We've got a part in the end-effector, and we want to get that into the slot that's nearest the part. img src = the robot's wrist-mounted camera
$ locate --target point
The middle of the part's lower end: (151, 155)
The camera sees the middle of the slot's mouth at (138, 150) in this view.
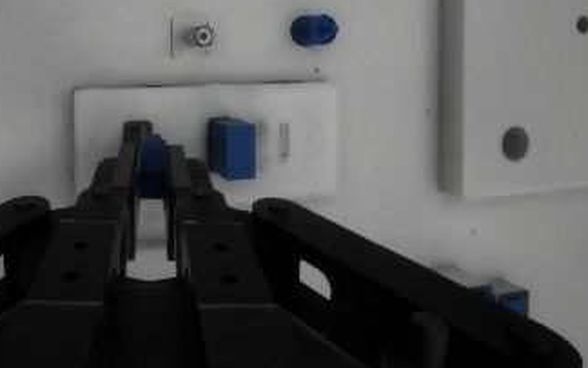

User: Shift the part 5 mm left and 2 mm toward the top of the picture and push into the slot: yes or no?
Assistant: No. Tilt the part's rear end 14° right and 8° toward the top of the picture, pivoting on its leading end. Then make that move, and guide it straight in.
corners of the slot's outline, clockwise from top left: (128, 126), (147, 125), (147, 173), (129, 175)
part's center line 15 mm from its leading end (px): (151, 171)
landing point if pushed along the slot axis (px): (149, 153)
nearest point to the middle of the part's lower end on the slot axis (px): (139, 152)
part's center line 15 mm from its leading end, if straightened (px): (162, 165)
